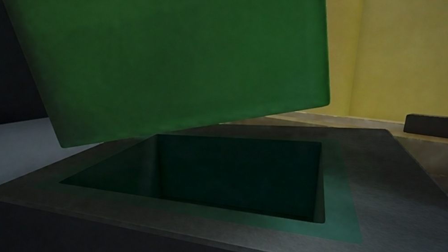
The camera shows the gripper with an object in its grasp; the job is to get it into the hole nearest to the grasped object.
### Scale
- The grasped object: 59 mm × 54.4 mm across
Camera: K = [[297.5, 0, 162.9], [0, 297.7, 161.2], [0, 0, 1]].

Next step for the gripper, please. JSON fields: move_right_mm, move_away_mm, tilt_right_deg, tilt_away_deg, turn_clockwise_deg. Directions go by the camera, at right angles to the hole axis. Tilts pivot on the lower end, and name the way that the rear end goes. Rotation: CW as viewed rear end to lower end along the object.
{"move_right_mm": 2.2, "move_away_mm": -5.4, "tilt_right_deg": 10, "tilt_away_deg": 5, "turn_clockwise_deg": 9}
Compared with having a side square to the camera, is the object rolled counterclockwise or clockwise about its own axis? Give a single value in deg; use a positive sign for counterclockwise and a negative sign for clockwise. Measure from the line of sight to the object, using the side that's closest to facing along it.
-12
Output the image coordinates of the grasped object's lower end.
[196, 101]
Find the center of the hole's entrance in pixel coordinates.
[205, 159]
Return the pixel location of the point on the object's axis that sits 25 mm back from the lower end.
[177, 7]
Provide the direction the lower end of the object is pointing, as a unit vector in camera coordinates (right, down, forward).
[0.24, 0.90, 0.35]
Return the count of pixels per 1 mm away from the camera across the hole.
1.1
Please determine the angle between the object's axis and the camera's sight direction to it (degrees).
79°
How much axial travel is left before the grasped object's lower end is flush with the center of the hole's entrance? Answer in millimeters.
16.1 mm
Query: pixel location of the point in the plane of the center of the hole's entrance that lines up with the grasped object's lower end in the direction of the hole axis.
[197, 154]
